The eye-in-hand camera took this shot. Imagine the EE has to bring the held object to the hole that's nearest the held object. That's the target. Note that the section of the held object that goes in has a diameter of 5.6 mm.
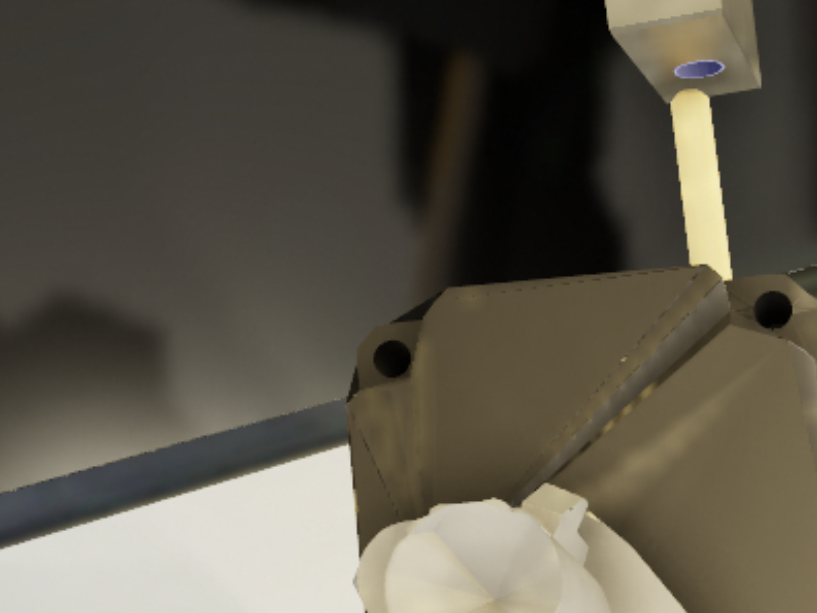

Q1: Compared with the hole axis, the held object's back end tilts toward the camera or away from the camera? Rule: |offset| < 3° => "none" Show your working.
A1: If it were straight, the held object would be seen about 74° from end-on
It's seen about 74° from end-on
Its back end leans 74 - 74 = 0°
So: none
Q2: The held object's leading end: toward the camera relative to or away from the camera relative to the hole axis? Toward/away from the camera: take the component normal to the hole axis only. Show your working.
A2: Leading end at (688, 93), hole at (699, 69)
Gap along the axis ≈ 1.9 mm
Pushed straight in, it lands at (687, 78)
Its miss has a component of 7.8 px away from the camera
Scale that way ≈ 2.35 px/mm
Offset = 7.8 / 2.35 = 3.3 mm
So: away
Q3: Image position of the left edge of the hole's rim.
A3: (676, 72)
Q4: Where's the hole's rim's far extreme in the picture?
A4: (700, 77)
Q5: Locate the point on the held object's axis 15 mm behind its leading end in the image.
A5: (703, 206)
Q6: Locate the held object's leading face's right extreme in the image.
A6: (708, 91)
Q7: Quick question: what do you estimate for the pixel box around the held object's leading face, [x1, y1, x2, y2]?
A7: [669, 86, 708, 99]
